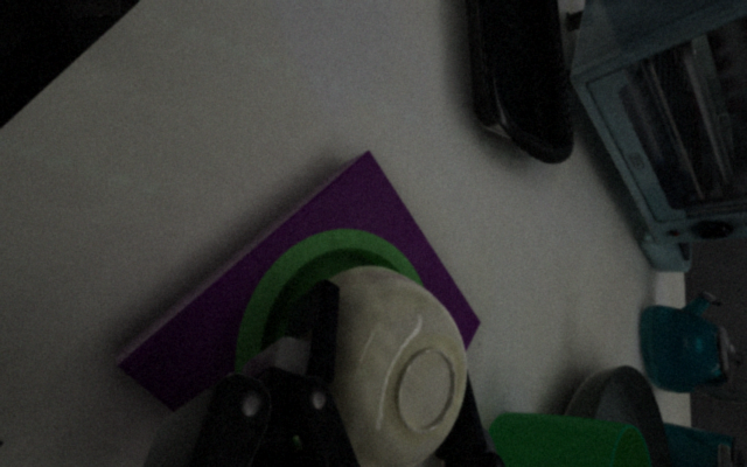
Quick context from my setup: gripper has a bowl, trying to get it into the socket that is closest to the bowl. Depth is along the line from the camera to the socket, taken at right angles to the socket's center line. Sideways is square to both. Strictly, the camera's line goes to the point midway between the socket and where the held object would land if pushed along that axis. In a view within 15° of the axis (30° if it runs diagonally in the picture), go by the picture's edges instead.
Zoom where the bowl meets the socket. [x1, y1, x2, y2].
[150, 117, 500, 467]
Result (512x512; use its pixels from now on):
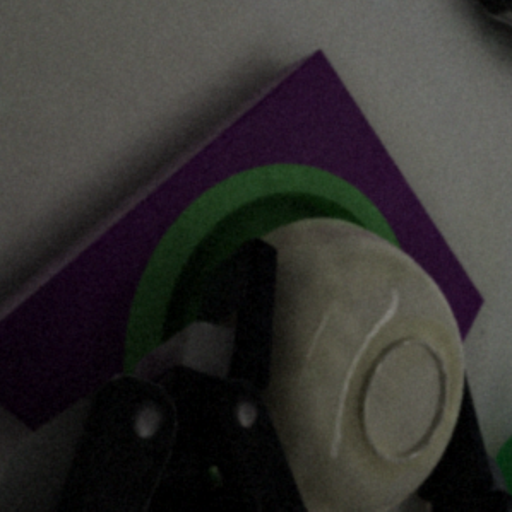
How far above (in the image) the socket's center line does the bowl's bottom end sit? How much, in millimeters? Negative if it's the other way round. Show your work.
Leading end at [318, 354], socket at [300, 332]
Gap along the axis ≈ 5.6 mm
Pushed straight in, it lands at [307, 351]
Its miss has a component of 16.8 px down in the image
Scale that way ≈ 3.46 px/mm
Offset = 16.8 / 3.46 = 4.9 mm
=> -4.9
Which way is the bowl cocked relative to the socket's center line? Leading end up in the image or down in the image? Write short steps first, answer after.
Leading end at [318, 354]
30 mm back along its center line: [388, 387]
If it were straight, that would be at [391, 374]
The difference has a component of 13.4 px down in the image
At about 4.31 px/mm, that's 13.4 / 4.31 = 3.1 mm
Its tail end leans asin(3.1 / 30) = 6° that way, so its leading end points up in the image
=> Up
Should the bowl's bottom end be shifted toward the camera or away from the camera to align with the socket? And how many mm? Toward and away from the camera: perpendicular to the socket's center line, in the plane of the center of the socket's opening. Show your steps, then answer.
Leading end at [318, 354], socket at [300, 332]
Gap along the axis ≈ 5.6 mm
Pushed straight in, it lands at [307, 351]
Its miss has a component of 10.6 px away from the camera
Scale that way ≈ 2.62 px/mm
Offset = 10.6 / 2.62 = 4.0 mm
=> Toward, 4.0 mm
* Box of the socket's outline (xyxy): [161, 192, 399, 491]
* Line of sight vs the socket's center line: 36 deg
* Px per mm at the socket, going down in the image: 3.5
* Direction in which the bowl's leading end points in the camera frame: [-0.59, 0.03, 0.81]
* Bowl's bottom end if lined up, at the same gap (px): [312, 335]
